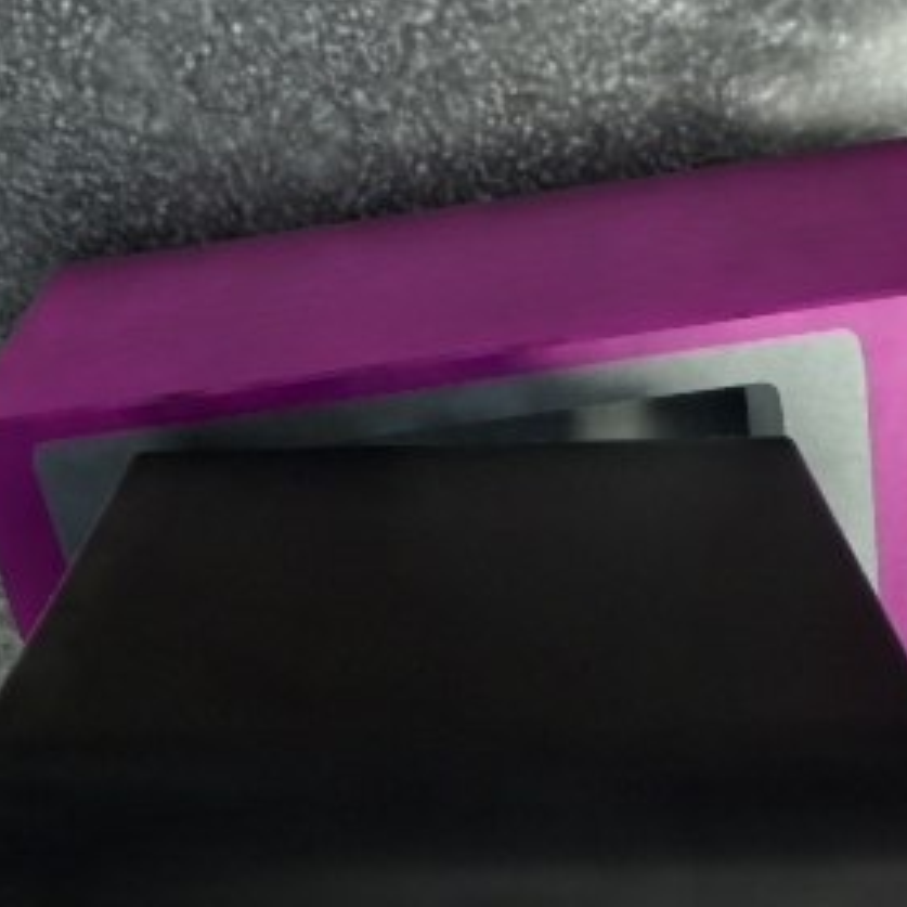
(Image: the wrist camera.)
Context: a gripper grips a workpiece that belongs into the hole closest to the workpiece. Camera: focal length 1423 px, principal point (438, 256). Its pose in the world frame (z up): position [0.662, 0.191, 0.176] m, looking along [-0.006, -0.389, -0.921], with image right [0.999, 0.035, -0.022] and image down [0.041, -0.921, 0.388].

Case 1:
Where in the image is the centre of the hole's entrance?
(471, 582)
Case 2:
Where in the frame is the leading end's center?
(468, 608)
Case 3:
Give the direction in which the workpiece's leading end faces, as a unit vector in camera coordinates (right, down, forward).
[0.03, -0.27, 0.96]
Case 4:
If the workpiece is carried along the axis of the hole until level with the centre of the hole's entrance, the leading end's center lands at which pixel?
(468, 588)
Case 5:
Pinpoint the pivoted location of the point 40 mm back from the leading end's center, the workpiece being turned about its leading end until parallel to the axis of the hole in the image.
(467, 903)
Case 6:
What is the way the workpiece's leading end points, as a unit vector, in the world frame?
[0.01, -0.12, -0.99]
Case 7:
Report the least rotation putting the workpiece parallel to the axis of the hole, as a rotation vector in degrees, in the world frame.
[7, 1, 0]
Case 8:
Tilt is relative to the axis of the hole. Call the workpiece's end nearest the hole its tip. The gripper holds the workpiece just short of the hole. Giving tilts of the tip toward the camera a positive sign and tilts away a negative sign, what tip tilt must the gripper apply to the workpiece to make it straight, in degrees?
+7°
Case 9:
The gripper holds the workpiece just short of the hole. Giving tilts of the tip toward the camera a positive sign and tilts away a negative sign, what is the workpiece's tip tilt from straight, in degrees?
-7°
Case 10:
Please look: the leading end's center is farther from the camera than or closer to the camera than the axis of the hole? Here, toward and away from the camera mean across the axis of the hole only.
Farther
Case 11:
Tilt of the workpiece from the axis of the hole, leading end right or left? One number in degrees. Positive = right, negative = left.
1
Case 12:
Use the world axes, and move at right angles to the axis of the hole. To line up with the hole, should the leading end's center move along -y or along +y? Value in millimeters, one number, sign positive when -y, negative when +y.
-1
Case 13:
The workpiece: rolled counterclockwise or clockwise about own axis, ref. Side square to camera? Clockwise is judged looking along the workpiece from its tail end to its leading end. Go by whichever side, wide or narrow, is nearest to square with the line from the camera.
Counterclockwise
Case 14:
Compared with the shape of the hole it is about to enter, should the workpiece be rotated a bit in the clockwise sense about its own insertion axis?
No
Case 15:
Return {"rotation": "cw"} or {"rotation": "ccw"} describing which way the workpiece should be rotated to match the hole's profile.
{"rotation": "ccw"}
